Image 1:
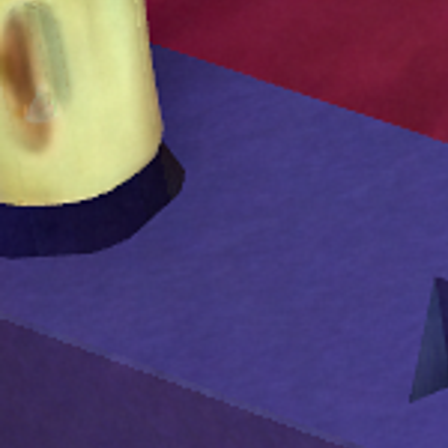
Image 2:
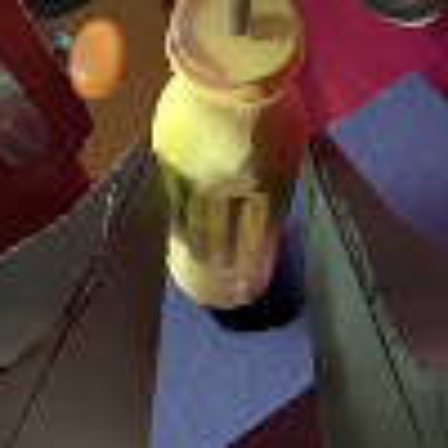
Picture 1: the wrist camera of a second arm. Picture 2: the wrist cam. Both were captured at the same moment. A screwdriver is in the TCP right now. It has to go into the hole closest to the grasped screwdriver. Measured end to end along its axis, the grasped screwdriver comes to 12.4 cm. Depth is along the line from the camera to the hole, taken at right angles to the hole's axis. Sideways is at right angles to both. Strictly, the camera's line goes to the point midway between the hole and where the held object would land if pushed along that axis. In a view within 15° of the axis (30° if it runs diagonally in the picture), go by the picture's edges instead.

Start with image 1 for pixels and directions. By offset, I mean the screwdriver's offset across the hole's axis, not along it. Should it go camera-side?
No.
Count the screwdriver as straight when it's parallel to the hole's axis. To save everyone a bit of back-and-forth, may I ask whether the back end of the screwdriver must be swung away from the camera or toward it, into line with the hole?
Toward
